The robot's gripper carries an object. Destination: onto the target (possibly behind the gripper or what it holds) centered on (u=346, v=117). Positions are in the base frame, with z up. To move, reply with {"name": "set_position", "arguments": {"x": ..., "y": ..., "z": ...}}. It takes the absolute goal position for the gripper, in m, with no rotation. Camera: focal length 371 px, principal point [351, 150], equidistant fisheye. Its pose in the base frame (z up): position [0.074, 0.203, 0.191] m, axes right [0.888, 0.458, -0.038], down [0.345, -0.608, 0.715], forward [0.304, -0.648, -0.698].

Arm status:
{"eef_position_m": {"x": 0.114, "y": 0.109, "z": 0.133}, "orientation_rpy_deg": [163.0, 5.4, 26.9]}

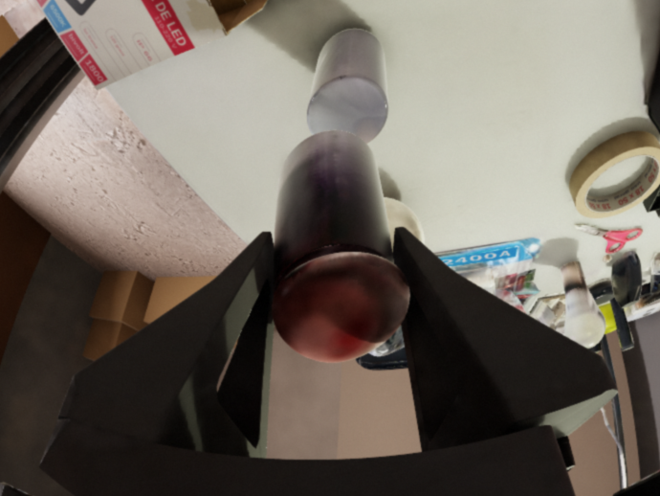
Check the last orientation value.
[163.0, 5.4, 26.9]
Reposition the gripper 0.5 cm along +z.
{"name": "set_position", "arguments": {"x": 0.114, "y": 0.109, "z": 0.138}}
